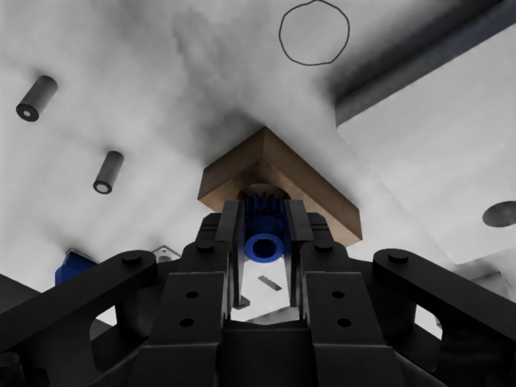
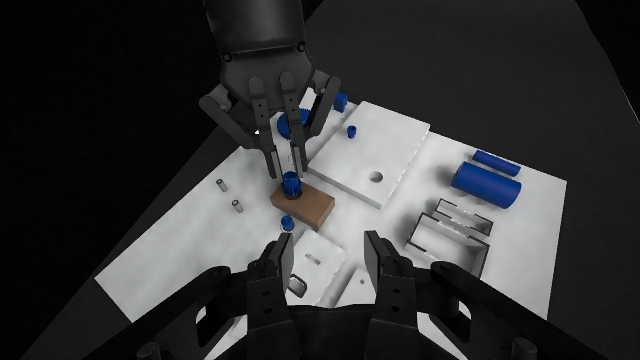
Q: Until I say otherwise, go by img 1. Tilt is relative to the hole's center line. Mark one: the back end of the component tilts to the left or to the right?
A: right

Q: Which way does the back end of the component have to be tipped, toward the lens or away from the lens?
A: Away from the lens
